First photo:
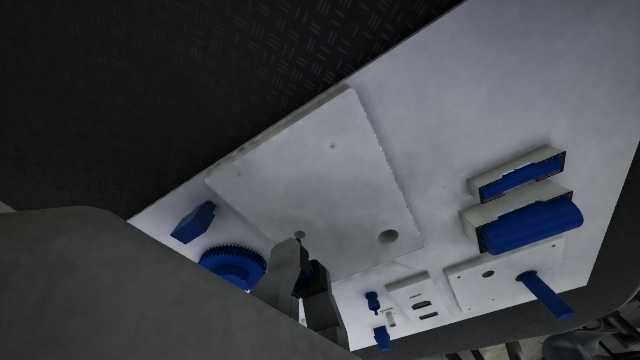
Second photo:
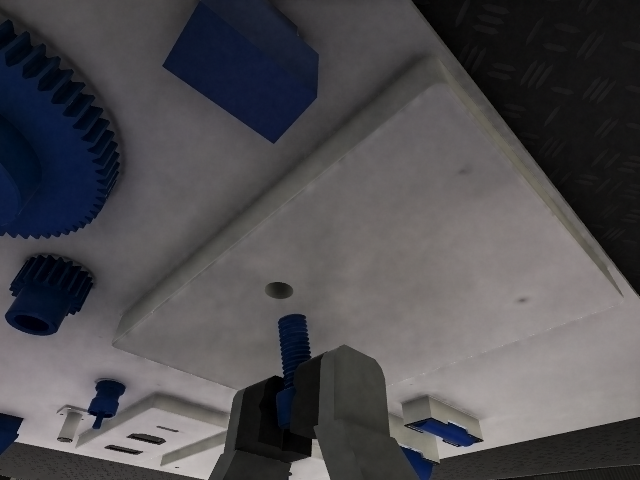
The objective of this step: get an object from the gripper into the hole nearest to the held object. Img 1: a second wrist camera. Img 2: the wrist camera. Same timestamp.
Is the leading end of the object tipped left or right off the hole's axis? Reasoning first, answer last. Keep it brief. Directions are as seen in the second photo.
Leading end at (291, 318)
10 mm back along its center line: (295, 353)
If it were straight, that would be at (289, 351)
The difference has a component of 6.7 px right
At about 3.67 px/mm, that's 6.7 / 3.67 = 1.8 mm
Its back end leans asin(1.8 / 10) = 10° that way, so its leading end points left
Answer: Left

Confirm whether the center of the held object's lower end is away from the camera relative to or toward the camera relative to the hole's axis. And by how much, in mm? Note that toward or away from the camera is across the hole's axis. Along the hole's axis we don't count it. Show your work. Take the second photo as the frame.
The second photo: leading end at (291, 318), hole at (278, 291)
The first photo: leading end at (295, 242), hole at (299, 234)
Let g be the gap along the axis, d the offset away from the second photo's camera, and s the offset to the right in the second photo
s ≈ 4.6 mm
In the second photo it looks 7.6 mm out along the axis: 0.82 g + 0.57 d - 0.01 s = 7.6
In the first photo it looks -2.9 mm across the axis (right is positive): 0.96 d + 0.29 s = -2.9
Solving: g = 12.4 mm, d = -4.4 mm
Answer: Toward, 4.4 mm

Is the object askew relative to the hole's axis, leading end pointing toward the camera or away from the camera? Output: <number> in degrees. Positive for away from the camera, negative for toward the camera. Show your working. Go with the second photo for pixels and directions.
If it were straight, the object would be seen about 59° from end-on
It's seen about 69° from end-on
Its back end leans 69 - 59 = 10° away from the camera, so its leading end points toward the camera
Answer: -10

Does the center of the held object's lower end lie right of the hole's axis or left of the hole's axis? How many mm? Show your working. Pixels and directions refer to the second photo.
Leading end at (291, 318), hole at (278, 291)
Gap along the axis ≈ 12.3 mm
Pushed straight in, it lands at (294, 284)
Its miss has a component of 14.9 px right
Scale that way ≈ 3.21 px/mm
Offset = 14.9 / 3.21 = 4.6 mm
Answer: Right, 4.6 mm
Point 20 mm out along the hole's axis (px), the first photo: (298, 257)
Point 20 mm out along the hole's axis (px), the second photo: (272, 349)
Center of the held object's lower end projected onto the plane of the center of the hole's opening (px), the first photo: (295, 229)

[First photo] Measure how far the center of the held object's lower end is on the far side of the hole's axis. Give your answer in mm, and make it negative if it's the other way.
-5.7

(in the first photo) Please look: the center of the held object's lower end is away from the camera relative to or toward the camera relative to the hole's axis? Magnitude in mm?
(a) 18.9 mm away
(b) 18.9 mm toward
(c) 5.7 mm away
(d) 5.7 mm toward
d
